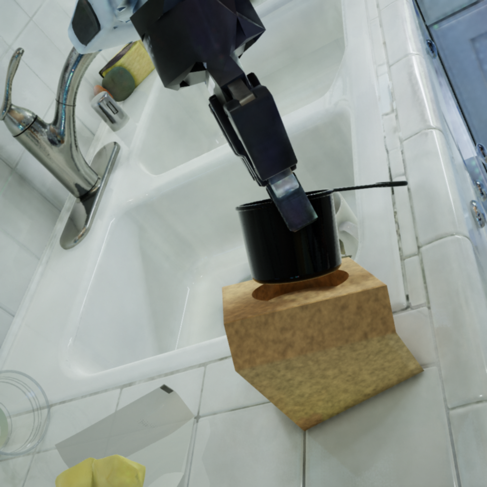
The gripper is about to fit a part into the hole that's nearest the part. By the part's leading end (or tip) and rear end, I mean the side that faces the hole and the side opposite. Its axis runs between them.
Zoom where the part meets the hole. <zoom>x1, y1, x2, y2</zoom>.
<zoom>210, 180, 400, 370</zoom>
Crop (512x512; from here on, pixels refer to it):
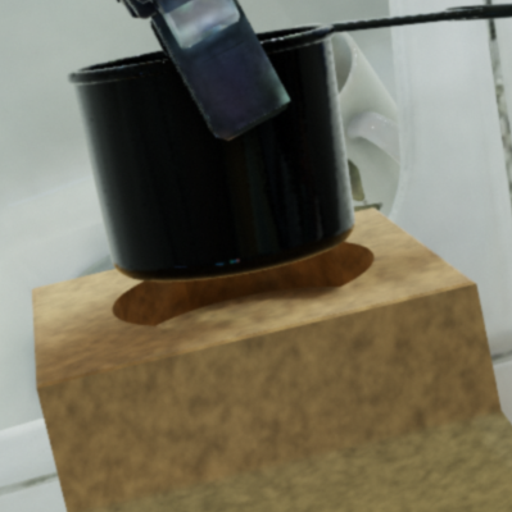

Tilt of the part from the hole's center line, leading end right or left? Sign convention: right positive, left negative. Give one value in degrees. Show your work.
Leading end at (235, 255)
30 mm back along its center line: (217, 153)
If it were straight, that would be at (213, 155)
The difference has a component of 4.5 px right
At about 3.51 px/mm, that's 4.5 / 3.51 = 1.3 mm
Its rear end leans asin(1.3 / 30) = 2° that way, so its leading end points left
Answer: -2

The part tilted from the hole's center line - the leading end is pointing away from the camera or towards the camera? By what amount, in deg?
3° towards

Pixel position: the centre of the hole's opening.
(241, 280)

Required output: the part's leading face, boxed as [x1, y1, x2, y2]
[121, 228, 350, 284]

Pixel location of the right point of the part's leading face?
(350, 235)

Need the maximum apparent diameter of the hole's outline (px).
267

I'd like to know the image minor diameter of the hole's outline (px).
66

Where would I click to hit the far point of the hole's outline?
(235, 251)

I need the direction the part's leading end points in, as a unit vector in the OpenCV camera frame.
[0.18, 0.98, 0.11]

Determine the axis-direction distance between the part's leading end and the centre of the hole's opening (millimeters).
8.0

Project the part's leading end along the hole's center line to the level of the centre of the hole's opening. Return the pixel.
(241, 281)
